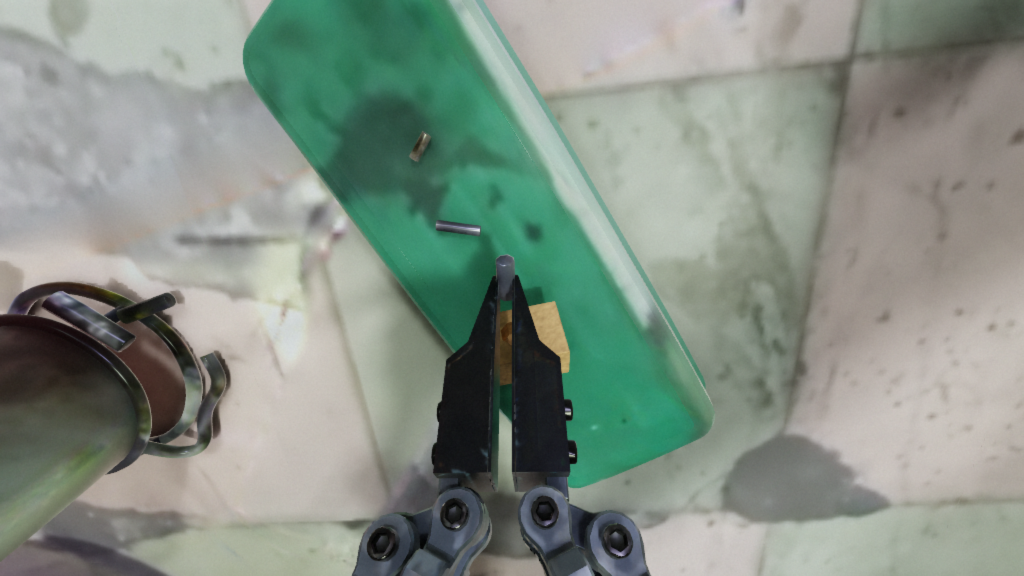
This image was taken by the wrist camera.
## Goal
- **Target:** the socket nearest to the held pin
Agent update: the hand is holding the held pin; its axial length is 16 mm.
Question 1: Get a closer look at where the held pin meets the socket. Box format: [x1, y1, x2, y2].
[420, 220, 590, 390]
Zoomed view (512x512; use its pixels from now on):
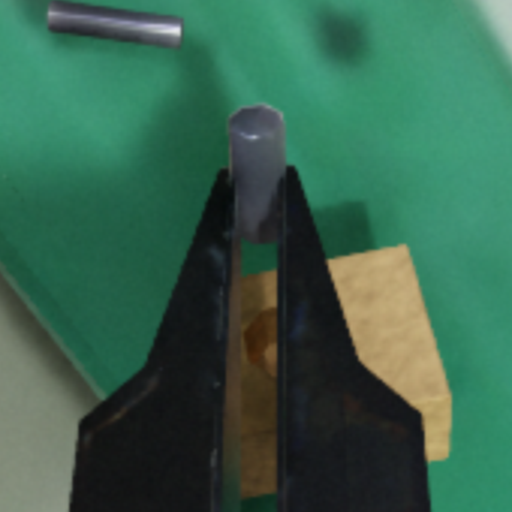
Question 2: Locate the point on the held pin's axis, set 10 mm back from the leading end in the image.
(257, 160)
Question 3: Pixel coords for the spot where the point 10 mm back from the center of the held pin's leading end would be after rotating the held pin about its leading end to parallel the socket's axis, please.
(250, 169)
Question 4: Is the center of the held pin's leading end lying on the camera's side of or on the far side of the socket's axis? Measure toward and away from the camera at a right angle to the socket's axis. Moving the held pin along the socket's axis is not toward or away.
camera's side
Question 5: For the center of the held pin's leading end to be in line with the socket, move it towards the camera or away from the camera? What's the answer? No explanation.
away
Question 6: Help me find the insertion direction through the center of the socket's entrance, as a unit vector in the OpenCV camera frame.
[0.10, 0.60, 0.79]
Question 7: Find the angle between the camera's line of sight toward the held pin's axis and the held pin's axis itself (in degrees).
42
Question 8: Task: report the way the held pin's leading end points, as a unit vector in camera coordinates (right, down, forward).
[0.02, 0.68, 0.73]
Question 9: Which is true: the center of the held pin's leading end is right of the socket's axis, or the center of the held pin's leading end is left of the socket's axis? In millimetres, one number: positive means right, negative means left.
0
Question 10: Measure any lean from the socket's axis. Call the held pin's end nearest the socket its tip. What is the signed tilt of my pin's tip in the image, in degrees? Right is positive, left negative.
-5°
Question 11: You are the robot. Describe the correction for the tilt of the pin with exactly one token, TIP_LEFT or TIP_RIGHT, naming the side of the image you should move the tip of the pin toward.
TIP_RIGHT
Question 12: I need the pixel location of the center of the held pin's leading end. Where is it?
(261, 226)
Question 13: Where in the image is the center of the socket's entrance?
(286, 339)
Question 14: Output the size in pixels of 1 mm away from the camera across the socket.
6.7
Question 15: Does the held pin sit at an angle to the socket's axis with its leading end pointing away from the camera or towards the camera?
towards
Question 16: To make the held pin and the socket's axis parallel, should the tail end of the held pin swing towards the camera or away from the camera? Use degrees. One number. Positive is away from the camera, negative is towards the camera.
-5
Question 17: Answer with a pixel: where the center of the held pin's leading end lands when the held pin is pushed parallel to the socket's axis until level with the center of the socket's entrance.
(285, 357)
